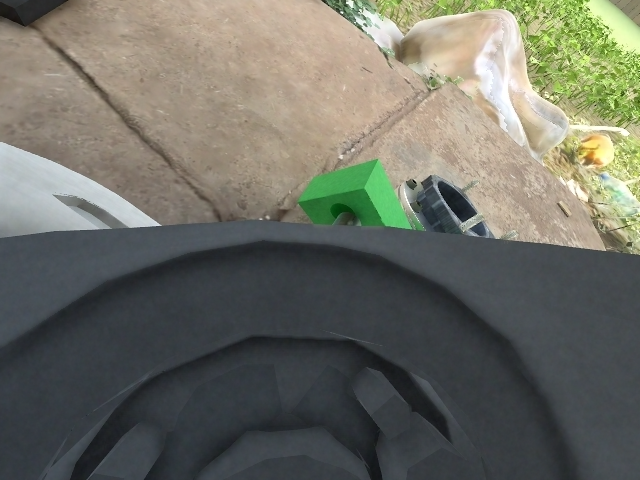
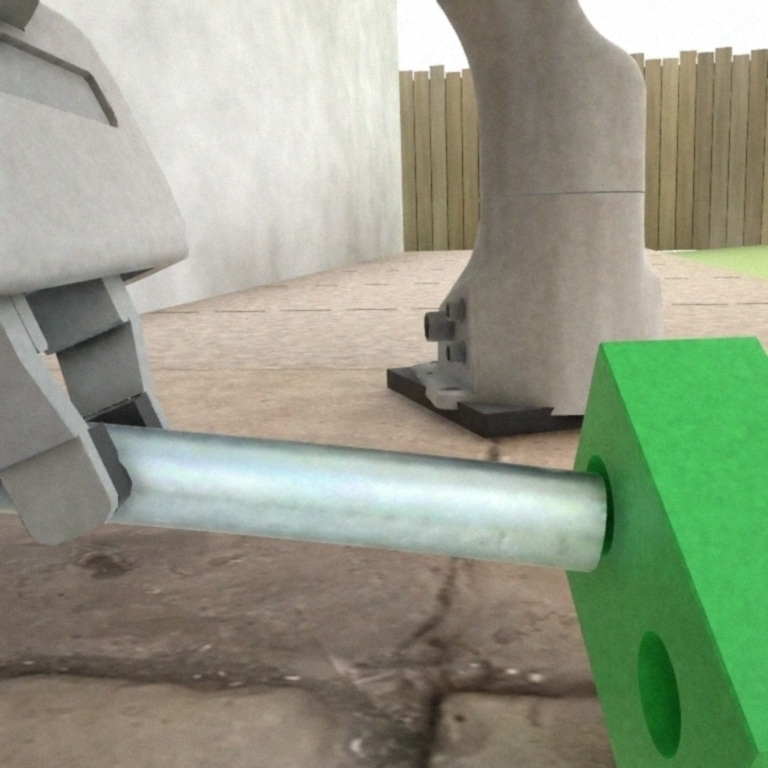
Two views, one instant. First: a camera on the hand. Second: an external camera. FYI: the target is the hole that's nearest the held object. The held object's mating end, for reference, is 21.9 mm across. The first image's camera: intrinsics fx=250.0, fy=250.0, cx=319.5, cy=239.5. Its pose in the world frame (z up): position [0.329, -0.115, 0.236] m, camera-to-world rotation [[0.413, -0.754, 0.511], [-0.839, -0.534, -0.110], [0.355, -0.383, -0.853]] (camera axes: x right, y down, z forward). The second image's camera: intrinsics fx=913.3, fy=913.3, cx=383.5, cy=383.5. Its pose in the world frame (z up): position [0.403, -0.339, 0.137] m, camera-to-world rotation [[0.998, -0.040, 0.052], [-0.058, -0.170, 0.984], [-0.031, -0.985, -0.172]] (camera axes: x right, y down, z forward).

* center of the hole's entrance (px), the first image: (342, 213)
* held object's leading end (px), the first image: (349, 222)
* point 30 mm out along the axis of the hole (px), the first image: (328, 240)
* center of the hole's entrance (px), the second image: (598, 505)
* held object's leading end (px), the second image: (596, 522)
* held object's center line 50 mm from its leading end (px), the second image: (368, 499)
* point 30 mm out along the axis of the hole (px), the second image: (467, 511)
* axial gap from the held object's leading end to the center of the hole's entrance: 3 mm
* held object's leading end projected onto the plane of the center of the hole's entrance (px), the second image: (610, 521)
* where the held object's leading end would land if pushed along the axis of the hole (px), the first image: (350, 219)

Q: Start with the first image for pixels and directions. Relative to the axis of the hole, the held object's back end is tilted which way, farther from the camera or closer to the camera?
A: closer

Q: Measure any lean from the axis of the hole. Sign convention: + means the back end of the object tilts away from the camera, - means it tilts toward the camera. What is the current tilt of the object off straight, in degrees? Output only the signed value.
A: -8

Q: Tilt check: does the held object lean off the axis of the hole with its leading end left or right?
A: right

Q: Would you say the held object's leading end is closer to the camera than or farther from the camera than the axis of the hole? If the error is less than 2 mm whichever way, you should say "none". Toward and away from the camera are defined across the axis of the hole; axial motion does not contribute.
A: farther

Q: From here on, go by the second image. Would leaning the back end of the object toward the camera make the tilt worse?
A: No
